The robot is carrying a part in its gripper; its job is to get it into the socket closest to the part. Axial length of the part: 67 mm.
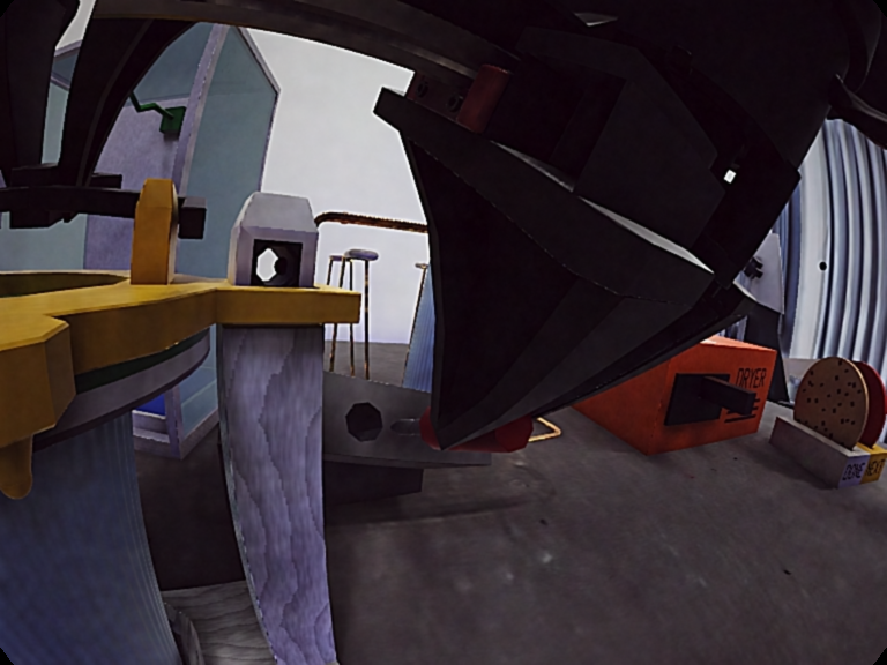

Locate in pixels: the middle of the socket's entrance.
(364, 422)
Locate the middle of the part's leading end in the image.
(393, 427)
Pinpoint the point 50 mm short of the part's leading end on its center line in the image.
(472, 425)
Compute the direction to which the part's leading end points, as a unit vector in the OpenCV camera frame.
[-0.57, 0.22, 0.79]
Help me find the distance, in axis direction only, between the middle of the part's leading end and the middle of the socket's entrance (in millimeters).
3 mm
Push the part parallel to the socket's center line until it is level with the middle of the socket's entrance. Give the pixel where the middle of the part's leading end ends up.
(390, 428)
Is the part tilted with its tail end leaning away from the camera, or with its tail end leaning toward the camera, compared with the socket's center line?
Toward
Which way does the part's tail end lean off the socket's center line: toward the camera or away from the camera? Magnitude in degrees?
Toward, 3°
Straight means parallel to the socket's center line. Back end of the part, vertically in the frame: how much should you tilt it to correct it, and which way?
5°, up
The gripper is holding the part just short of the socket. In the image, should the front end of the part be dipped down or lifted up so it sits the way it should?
down
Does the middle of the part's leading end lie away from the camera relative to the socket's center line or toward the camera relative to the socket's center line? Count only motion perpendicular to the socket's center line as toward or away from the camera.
Away
